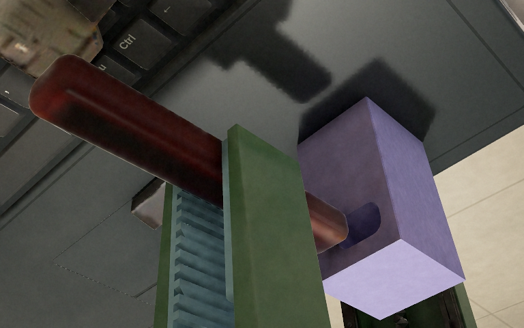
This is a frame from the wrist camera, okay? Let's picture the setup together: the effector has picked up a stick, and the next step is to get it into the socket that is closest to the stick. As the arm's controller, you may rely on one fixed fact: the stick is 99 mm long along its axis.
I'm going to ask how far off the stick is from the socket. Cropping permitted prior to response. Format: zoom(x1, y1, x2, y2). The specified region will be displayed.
zoom(280, 170, 430, 320)
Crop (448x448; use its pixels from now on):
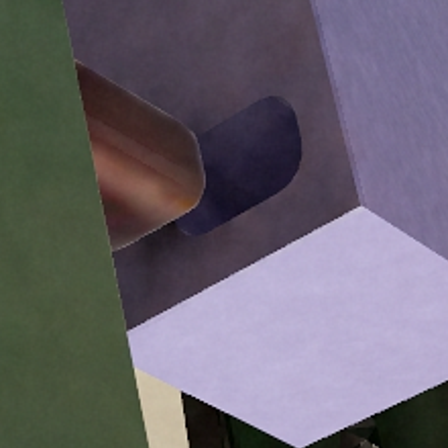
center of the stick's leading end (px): [158, 198]
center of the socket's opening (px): [233, 165]
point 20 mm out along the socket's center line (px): [106, 87]
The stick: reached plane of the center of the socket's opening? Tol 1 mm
no
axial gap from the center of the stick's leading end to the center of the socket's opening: 4 mm
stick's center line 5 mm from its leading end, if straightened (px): [127, 179]
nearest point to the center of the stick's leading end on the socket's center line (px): [210, 152]
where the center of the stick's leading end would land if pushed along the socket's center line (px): [181, 211]
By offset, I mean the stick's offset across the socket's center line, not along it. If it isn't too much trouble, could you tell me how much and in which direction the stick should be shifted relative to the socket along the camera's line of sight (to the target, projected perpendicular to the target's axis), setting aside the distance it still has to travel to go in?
3 mm toward the camera
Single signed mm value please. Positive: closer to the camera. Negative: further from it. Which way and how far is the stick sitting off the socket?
-3
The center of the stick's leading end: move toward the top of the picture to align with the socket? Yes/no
yes
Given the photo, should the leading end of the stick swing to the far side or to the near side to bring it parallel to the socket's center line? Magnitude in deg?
2° to the near side
